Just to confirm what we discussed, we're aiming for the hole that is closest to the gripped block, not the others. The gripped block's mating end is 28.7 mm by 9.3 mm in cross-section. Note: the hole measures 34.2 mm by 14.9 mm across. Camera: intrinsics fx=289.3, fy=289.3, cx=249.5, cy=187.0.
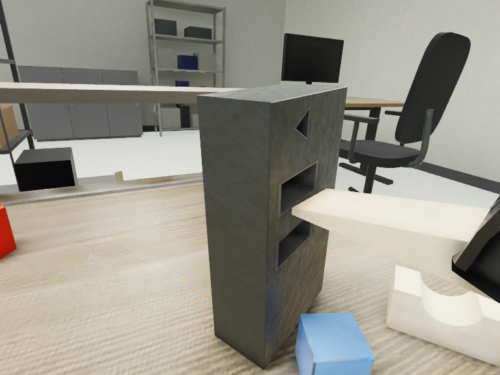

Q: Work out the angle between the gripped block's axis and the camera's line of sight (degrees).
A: 58°
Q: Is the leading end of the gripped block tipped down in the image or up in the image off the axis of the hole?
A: Down
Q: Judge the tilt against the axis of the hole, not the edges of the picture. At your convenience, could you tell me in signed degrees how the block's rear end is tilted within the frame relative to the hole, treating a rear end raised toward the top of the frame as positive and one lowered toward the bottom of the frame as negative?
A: +2°
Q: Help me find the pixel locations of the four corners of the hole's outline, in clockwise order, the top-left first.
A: (281, 184), (316, 162), (314, 189), (280, 215)
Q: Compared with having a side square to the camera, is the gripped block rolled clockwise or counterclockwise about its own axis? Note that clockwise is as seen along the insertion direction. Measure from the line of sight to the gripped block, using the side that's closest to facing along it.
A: Counterclockwise
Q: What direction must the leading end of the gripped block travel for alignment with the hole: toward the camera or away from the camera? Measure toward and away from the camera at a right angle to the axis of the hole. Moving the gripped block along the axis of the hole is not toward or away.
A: Toward
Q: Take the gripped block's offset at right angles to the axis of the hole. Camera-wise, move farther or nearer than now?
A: Nearer
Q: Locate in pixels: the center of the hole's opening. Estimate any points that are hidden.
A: (299, 186)
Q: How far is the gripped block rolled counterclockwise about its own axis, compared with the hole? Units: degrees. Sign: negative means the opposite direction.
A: -1
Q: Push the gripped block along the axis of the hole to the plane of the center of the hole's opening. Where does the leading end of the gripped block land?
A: (299, 197)
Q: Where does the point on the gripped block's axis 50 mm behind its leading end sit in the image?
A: (427, 230)
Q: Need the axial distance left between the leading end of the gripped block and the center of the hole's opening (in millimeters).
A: 5.1 mm
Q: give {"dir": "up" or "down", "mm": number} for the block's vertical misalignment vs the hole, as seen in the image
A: {"dir": "down", "mm": 4.9}
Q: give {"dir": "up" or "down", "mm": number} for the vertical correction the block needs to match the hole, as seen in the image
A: {"dir": "up", "mm": 4.9}
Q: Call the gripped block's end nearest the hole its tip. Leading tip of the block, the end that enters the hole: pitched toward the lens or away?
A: Away
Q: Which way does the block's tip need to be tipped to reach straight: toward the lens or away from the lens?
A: Toward the lens, by 11°.
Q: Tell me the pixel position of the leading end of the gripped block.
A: (309, 200)
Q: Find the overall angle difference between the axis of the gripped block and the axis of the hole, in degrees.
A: 11°
